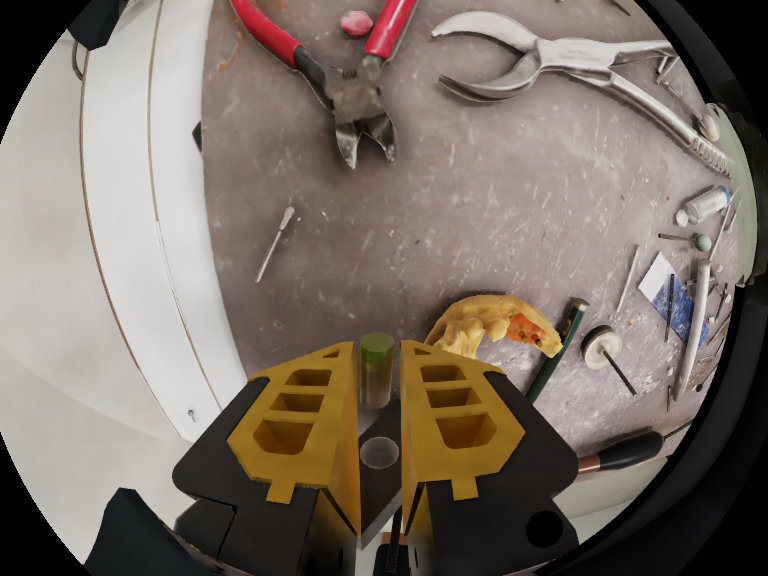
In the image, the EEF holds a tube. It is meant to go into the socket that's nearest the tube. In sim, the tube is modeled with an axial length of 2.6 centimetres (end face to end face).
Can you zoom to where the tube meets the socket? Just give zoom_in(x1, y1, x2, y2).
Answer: zoom_in(250, 290, 460, 500)
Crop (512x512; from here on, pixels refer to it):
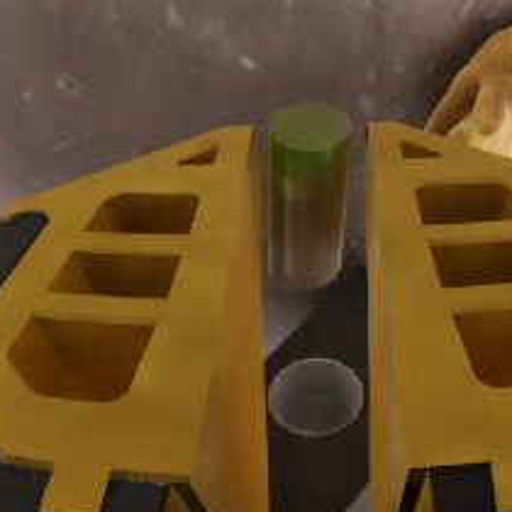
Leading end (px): [304, 263]
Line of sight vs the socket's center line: 32°
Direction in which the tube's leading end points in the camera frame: [-0.04, 0.92, 0.39]
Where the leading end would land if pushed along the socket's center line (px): [301, 374]
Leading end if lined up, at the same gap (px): [321, 287]
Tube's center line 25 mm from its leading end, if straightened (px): [308, 136]
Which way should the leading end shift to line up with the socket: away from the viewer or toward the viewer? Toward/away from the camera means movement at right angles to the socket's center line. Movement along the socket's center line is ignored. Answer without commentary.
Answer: Toward
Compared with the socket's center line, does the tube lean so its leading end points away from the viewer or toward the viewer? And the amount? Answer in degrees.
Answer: Toward, 1°
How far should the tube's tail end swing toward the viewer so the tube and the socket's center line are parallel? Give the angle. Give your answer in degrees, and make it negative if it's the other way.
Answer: 1
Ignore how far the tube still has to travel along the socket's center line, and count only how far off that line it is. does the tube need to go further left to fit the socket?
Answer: no
